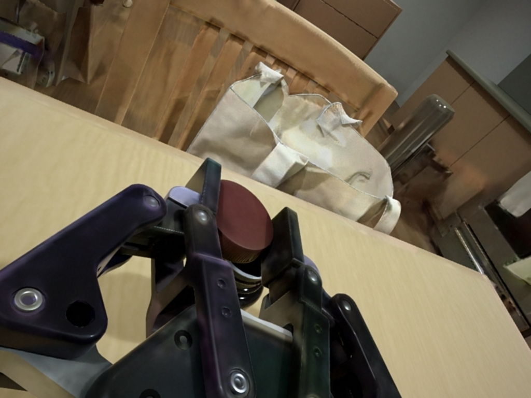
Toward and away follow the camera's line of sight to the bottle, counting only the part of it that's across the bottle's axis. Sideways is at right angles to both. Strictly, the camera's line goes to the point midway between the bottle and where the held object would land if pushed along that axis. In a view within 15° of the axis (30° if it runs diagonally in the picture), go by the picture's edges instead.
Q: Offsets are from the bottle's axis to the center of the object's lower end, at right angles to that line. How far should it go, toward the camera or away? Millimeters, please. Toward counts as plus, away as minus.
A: -22.3 mm

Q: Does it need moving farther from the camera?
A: Yes.

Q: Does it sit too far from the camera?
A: No.

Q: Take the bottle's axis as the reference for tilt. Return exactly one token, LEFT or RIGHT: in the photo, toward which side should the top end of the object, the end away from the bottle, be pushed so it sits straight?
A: LEFT

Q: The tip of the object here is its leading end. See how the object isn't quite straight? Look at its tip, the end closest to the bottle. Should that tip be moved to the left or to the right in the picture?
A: Right

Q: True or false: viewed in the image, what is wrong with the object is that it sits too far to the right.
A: False

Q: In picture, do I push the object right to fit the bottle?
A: Yes

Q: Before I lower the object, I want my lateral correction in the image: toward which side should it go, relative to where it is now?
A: The right.

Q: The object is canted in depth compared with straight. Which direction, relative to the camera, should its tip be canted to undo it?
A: Away from the camera
